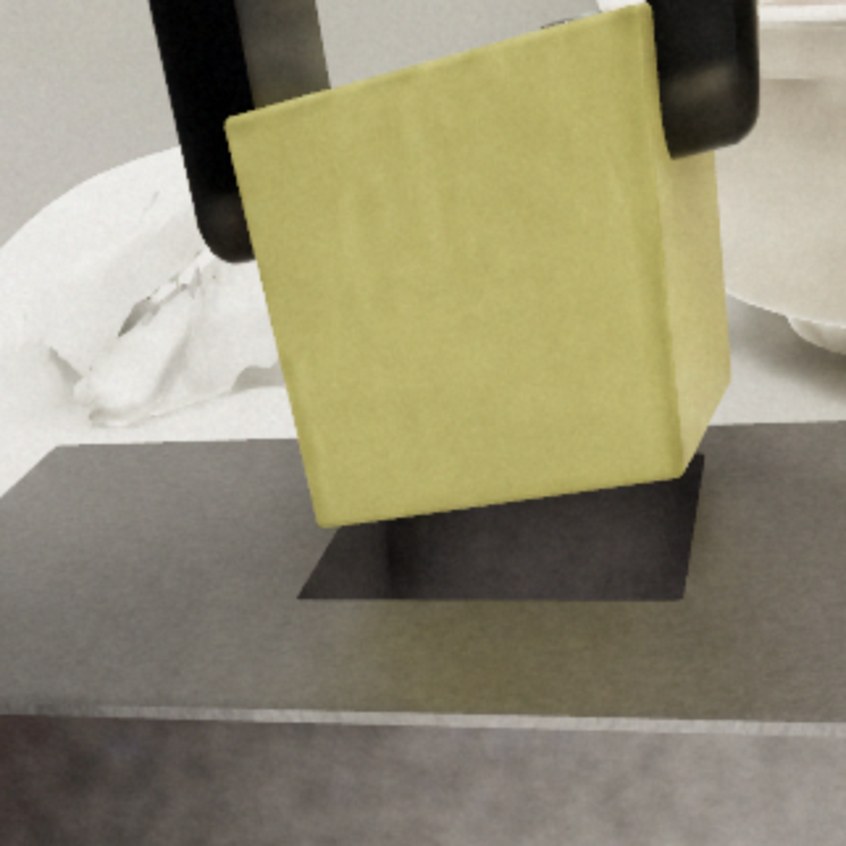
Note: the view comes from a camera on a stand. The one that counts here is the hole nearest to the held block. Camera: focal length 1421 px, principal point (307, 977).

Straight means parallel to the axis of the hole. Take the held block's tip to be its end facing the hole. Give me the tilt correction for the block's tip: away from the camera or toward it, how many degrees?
Away from the camera, 7°
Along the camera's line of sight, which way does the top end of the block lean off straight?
Away from the camera
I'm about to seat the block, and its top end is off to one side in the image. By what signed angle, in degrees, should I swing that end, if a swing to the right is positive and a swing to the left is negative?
7°
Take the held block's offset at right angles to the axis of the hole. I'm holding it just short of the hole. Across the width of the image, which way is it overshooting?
To the right.
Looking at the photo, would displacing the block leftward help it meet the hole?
Yes
